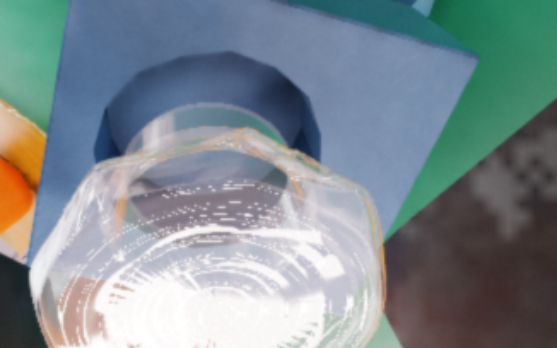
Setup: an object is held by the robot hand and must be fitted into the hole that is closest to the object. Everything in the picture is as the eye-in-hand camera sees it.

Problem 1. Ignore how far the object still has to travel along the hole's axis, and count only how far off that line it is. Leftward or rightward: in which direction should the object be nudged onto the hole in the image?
Rightward

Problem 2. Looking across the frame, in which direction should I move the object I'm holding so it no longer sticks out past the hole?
To the right.

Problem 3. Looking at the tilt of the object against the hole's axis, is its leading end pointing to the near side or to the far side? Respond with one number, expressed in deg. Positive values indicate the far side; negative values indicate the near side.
-3

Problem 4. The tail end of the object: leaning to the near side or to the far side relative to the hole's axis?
far side
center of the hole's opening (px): [210, 159]
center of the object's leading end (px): [208, 177]
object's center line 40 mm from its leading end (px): [217, 311]
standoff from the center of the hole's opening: 8 mm
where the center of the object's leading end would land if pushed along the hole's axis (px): [206, 159]
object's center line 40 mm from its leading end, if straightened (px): [217, 303]
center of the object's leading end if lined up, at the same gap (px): [211, 177]
